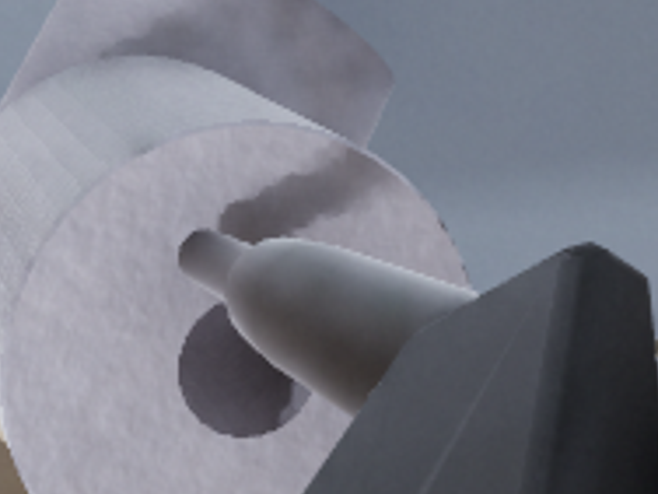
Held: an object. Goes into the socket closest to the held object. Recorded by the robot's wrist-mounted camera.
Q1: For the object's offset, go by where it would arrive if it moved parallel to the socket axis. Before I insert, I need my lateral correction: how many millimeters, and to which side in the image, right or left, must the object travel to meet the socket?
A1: 3.9 mm, right
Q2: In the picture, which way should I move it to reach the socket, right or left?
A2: right
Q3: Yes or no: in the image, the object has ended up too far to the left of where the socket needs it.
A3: Yes
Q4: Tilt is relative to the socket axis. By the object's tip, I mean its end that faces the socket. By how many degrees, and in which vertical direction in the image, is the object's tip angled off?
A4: 2° down
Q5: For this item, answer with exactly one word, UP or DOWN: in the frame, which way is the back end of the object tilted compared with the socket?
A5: UP
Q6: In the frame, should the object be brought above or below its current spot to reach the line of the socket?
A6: Below
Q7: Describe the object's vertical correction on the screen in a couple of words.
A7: Move it down
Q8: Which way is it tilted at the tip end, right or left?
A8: left
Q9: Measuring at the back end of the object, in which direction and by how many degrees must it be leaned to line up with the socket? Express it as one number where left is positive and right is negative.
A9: +5°
